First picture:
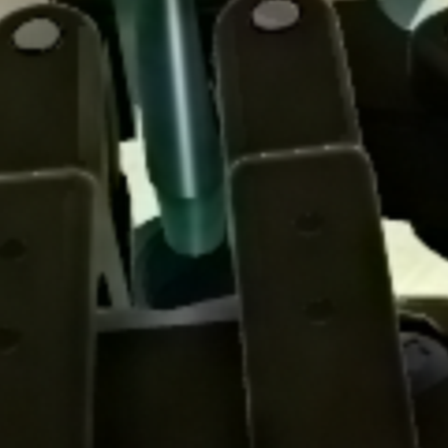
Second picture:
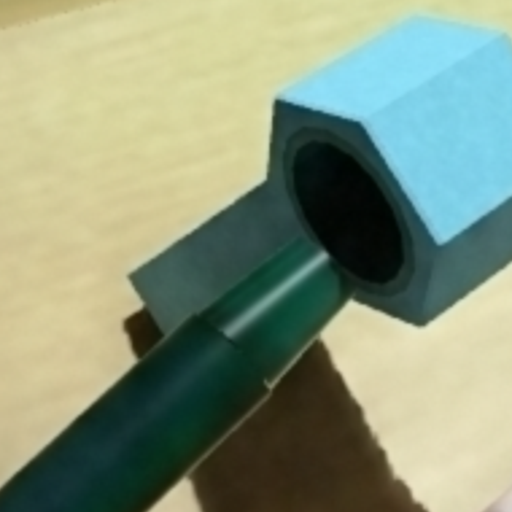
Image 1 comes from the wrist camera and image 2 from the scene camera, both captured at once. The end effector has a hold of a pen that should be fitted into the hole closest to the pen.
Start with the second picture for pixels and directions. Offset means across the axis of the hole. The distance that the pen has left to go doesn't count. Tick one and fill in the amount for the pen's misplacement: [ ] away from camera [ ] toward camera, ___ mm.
Away from camera, 5 mm
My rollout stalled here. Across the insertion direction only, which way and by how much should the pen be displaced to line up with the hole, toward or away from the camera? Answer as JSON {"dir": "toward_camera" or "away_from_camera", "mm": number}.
{"dir": "toward_camera", "mm": 5}
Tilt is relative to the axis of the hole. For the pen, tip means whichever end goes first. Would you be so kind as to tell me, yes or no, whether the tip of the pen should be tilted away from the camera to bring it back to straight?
Yes
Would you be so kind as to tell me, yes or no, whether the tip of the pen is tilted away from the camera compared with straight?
No
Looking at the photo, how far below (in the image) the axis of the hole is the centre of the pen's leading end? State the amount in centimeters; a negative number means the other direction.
0.3
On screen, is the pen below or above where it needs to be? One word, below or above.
below
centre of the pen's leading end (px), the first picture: (195, 233)
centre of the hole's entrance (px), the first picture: (199, 278)
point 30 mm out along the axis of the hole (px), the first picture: (189, 188)
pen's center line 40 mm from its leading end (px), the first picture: (174, 28)
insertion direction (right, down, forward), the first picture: [0.09, 0.60, 0.80]
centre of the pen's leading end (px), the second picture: (326, 264)
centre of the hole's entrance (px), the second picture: (346, 213)
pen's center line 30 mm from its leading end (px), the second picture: (112, 464)
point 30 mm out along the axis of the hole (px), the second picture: (111, 366)
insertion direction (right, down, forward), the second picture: [0.71, -0.47, 0.53]
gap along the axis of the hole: 0.3 cm
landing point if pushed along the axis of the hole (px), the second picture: (344, 252)
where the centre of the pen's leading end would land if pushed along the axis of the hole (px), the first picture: (196, 241)
